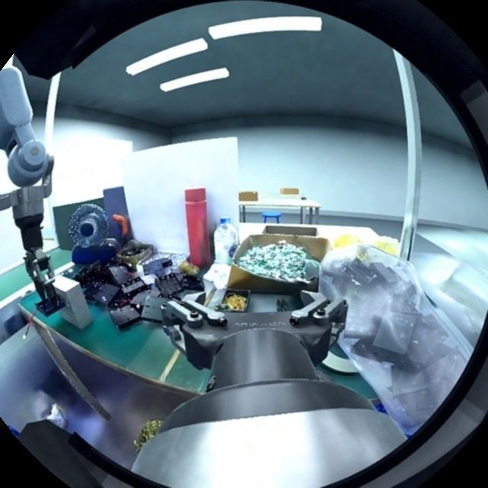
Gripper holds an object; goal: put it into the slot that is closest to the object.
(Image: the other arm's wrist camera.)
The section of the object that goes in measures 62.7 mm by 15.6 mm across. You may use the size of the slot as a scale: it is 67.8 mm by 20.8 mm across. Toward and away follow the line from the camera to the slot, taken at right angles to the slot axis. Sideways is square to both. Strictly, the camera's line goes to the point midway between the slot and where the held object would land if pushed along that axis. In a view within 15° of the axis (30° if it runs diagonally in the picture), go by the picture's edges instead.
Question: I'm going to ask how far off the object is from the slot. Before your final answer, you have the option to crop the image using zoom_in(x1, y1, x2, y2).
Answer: zoom_in(0, 260, 100, 360)
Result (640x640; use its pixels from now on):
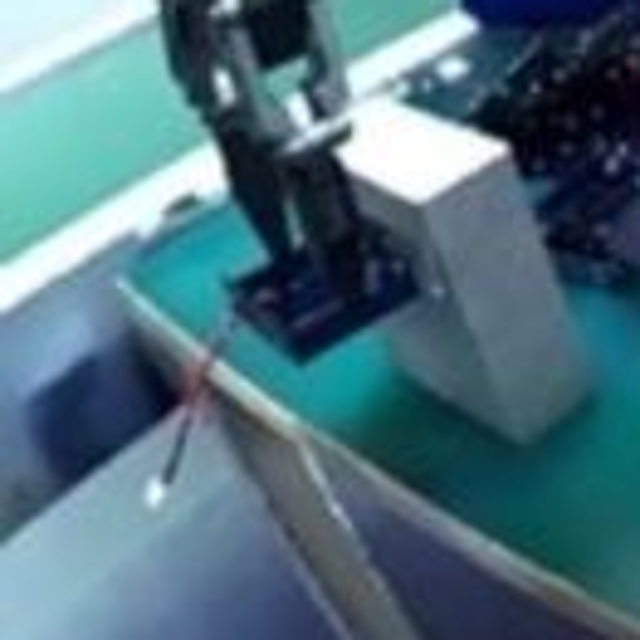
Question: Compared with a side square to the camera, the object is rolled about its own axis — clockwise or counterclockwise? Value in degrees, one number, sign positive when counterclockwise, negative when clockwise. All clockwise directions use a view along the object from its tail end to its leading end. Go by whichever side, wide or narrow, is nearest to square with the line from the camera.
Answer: -24.6
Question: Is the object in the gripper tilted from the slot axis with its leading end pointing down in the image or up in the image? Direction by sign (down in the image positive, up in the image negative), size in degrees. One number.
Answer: +3.6
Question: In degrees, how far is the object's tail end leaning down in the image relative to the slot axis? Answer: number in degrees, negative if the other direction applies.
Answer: -3.6
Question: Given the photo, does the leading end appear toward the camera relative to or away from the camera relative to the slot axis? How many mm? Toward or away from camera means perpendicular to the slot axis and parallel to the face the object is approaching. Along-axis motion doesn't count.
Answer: Can't tell exactly from this view: somewhere between 17 mm toward and 9 mm away. I'd look again from closer, or from another side.
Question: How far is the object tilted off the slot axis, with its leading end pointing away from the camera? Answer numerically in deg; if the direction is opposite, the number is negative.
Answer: +2.4
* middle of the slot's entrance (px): (389, 247)
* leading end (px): (378, 252)
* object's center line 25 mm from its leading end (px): (327, 280)
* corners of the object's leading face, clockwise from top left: (337, 212), (411, 254), (424, 295), (349, 249)
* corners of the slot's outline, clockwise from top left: (343, 202), (420, 243), (440, 295), (362, 250)
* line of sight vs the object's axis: 70.0°
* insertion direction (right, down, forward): [0.22, -0.31, 0.92]
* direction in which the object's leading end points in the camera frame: [0.21, -0.24, 0.95]
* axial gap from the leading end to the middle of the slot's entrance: 7 mm
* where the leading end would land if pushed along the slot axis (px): (391, 244)
